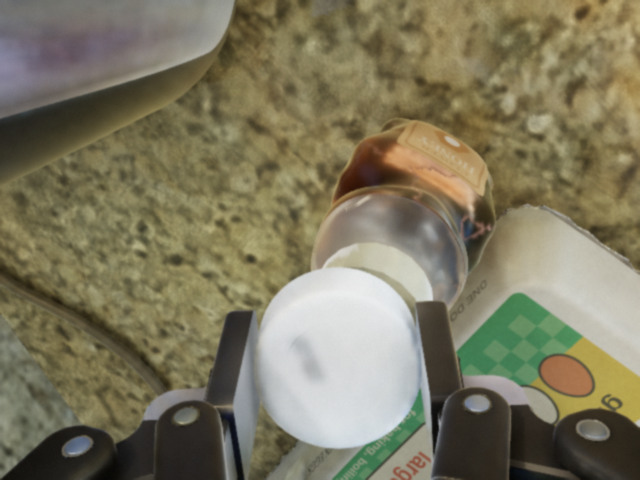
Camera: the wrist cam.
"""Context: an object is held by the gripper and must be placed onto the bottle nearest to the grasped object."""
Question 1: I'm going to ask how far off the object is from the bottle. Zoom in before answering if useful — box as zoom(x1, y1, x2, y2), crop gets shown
zoom(200, 170, 510, 480)
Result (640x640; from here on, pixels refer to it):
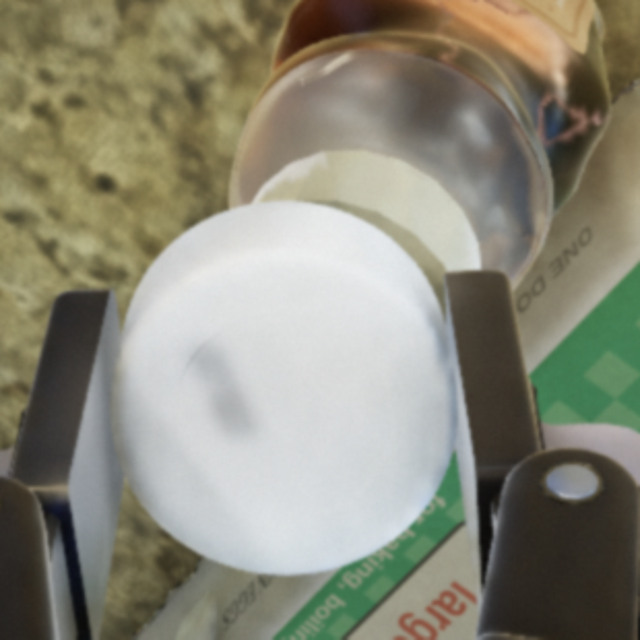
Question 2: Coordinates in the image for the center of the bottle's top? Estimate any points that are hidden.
(334, 318)
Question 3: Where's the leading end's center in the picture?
(284, 358)
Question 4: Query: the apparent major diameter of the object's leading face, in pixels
327 px
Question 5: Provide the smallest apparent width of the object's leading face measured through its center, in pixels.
308 px
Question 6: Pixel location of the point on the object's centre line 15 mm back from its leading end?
(283, 405)
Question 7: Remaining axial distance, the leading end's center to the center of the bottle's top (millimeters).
14 mm
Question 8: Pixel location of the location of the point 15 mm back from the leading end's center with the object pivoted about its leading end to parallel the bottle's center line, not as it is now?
(251, 427)
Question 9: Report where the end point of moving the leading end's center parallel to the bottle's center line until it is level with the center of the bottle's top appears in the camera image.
(310, 304)
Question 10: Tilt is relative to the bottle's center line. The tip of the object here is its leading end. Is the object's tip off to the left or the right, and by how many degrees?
The left, 9°
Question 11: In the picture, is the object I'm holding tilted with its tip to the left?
Yes
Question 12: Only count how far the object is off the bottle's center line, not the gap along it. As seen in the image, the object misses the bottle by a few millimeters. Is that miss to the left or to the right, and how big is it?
To the left, 4 mm
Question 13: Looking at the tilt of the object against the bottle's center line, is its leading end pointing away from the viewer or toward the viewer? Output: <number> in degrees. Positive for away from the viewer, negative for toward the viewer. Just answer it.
+17
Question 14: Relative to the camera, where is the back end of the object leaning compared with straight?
Toward the camera
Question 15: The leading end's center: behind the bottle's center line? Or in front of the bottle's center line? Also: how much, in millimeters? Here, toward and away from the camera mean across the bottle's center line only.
0 mm
